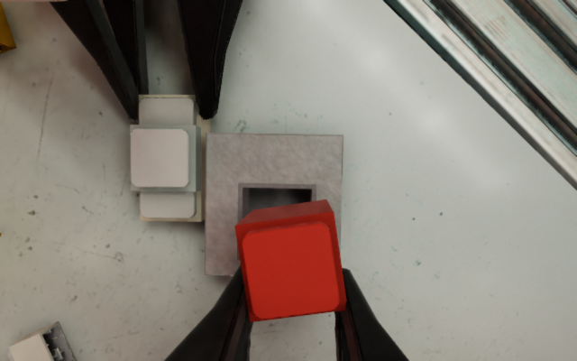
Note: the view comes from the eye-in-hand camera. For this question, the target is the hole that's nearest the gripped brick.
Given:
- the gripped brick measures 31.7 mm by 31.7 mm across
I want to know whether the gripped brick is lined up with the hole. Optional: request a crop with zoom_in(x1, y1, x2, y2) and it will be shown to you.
zoom_in(200, 150, 380, 330)
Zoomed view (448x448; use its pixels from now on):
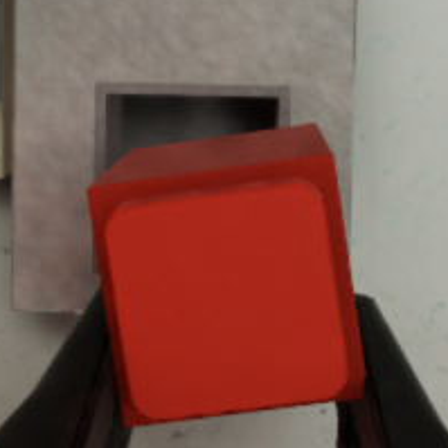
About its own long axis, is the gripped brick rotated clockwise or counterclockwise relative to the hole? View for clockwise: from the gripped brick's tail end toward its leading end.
Counterclockwise
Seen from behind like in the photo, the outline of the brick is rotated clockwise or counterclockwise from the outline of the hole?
counterclockwise
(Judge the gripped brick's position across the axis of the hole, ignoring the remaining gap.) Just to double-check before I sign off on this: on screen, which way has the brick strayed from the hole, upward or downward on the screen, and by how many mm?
Downward, 4.8 mm
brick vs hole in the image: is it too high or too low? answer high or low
low
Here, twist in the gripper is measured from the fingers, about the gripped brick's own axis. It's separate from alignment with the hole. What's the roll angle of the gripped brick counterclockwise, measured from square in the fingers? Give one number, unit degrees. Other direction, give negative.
+10
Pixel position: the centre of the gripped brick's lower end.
[237, 227]
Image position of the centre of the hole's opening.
[190, 181]
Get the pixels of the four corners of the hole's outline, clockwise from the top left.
[106, 93], [279, 97], [275, 268], [103, 263]
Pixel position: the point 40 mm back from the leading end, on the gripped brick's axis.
[226, 297]
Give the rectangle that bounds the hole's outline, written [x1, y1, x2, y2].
[103, 93, 279, 268]
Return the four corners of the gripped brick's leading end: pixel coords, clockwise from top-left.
[130, 149], [316, 122], [344, 306], [158, 331]
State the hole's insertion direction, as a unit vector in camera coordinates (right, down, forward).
[0.04, -0.05, 1.00]
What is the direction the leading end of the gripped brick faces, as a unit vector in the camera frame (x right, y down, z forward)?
[0.05, -0.05, 1.00]
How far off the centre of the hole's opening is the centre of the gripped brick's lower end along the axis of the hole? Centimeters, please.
Can't tell exactly when looking along the axis: probably 1.00 to 2.80 cm. A side view would settle it.
